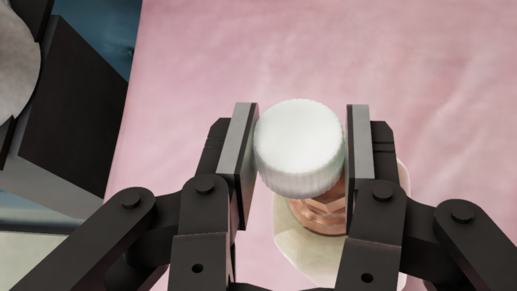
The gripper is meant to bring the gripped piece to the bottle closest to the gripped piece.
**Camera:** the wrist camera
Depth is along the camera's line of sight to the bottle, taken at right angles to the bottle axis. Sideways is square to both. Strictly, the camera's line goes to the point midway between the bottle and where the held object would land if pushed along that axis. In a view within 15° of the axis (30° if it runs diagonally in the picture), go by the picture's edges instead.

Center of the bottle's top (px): [325, 170]
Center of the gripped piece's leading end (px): [300, 160]
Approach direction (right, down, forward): [0.23, 0.33, 0.92]
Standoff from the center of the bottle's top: 10.9 mm
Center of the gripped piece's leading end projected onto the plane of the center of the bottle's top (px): [305, 170]

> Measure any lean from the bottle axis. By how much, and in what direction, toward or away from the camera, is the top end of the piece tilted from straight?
9.2° away from the camera

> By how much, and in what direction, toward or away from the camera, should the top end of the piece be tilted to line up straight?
9.2° toward the camera

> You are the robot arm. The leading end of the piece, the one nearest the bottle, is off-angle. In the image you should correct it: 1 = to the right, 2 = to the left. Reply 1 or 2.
1

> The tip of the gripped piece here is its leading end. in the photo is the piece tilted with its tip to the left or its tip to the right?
left

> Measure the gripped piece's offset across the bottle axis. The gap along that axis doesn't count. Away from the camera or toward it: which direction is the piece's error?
Away from the camera.

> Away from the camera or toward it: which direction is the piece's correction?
Toward the camera.

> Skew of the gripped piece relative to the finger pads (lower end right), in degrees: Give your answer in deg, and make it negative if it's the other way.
1.4
